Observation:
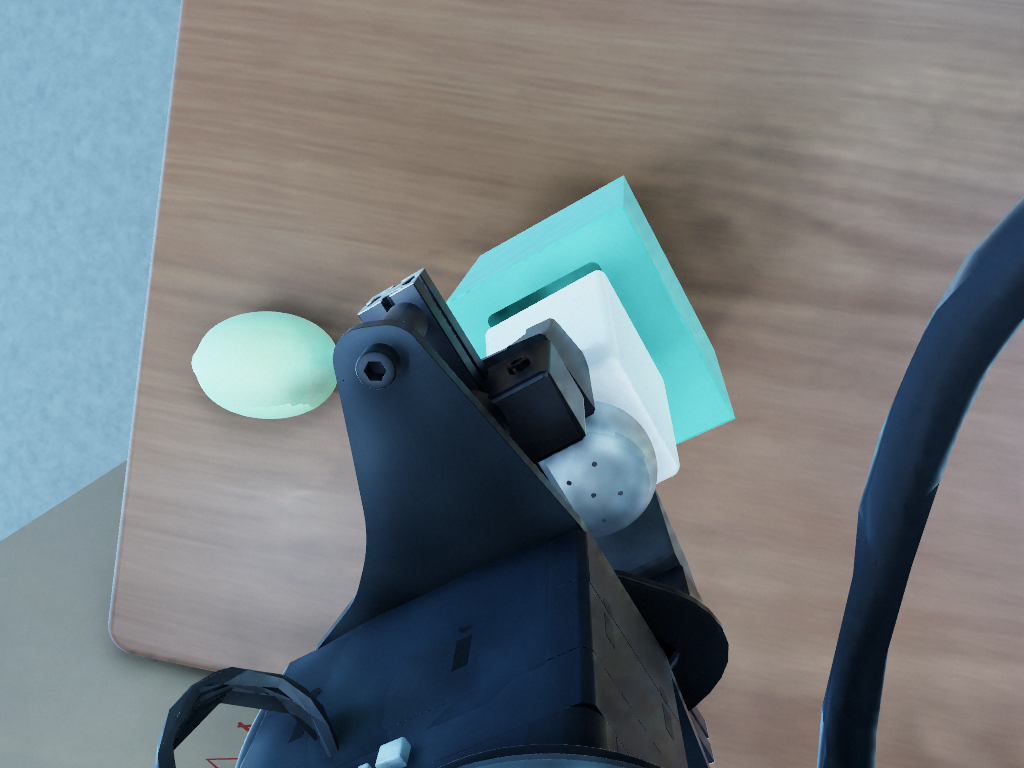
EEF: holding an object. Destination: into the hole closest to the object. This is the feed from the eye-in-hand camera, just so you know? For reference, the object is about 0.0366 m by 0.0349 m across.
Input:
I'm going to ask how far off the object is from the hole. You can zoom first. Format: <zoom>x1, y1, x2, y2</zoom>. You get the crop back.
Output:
<zoom>410, 180, 860, 630</zoom>
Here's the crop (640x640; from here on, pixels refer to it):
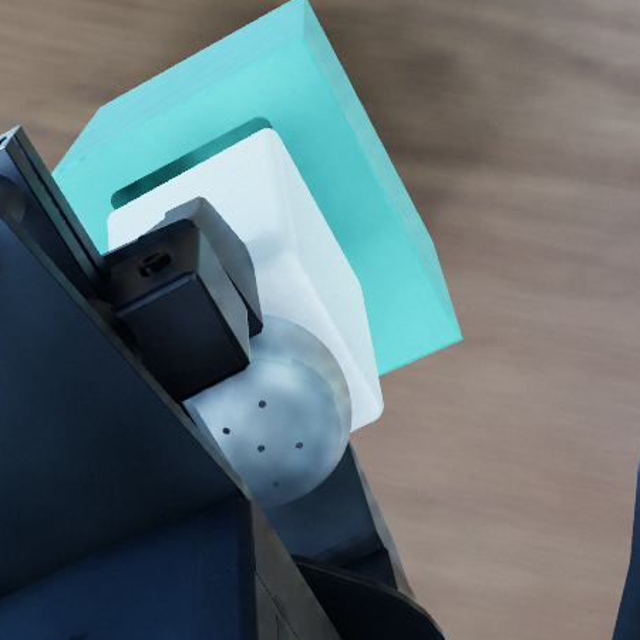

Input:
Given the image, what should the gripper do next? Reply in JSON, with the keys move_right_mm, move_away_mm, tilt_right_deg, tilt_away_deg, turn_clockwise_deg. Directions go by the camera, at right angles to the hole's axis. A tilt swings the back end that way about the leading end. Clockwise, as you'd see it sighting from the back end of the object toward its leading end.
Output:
{"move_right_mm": -1.6, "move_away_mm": 3.2, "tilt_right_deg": -5, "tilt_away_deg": 2, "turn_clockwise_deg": 0}
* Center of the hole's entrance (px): x=229, y=235
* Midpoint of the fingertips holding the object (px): x=223, y=362
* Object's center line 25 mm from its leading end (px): x=240, y=303
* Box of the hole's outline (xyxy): [106, 112, 352, 347]
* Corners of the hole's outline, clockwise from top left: x=106, y=196, x=264, y=112, x=352, y=274, x=197, y=347
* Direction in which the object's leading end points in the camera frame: [0.03, -0.36, 0.93]
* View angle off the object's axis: 20 deg
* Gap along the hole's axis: 17.8 mm
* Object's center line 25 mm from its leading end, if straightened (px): x=225, y=305
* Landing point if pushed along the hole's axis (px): x=239, y=221
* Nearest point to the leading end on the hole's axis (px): x=223, y=267
